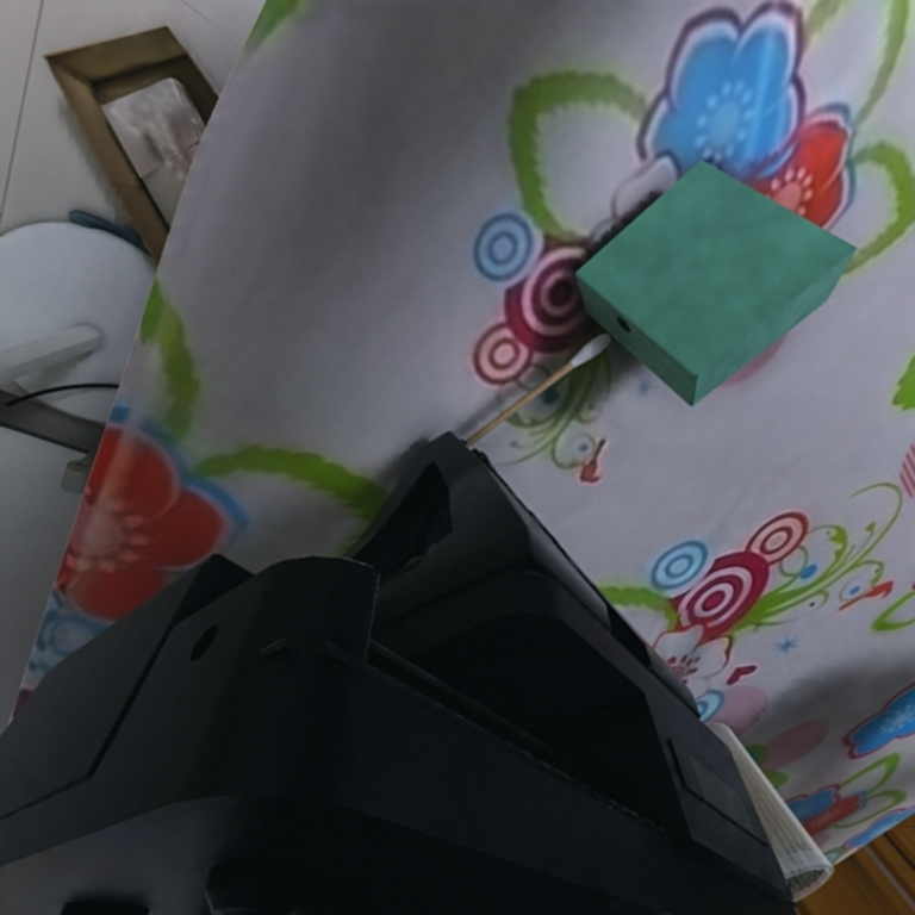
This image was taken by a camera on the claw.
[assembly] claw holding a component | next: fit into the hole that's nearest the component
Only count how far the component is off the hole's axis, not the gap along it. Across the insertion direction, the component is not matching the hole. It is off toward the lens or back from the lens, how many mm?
Back from the lens, 5.6 mm.
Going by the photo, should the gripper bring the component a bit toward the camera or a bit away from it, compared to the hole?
A bit toward the camera, 5.6 mm.
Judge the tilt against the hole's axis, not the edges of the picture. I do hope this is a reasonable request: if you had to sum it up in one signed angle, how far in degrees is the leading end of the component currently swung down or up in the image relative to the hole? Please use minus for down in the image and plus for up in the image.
-3°
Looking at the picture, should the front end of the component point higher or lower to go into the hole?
higher
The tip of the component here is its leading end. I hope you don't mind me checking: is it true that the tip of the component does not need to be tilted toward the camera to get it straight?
Yes
